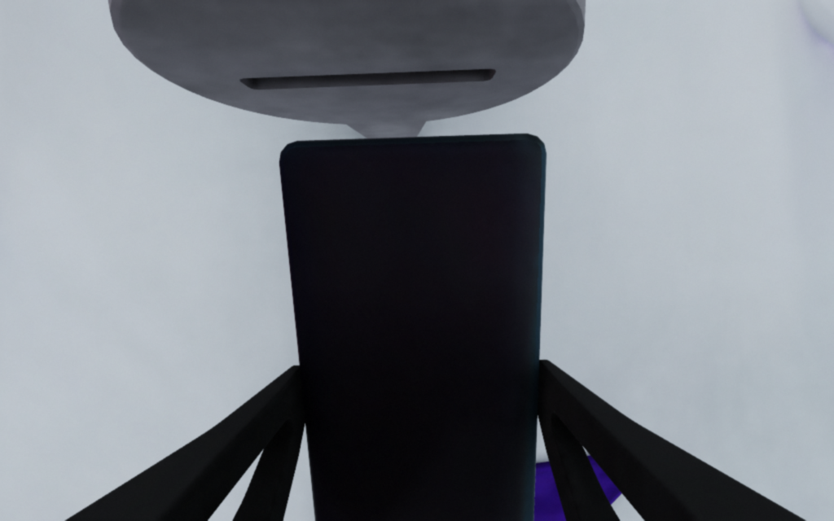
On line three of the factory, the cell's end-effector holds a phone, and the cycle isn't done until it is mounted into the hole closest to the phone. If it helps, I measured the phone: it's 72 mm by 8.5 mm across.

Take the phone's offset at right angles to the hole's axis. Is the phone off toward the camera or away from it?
toward

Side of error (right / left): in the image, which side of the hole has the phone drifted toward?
Right

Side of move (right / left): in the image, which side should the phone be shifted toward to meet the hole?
Left
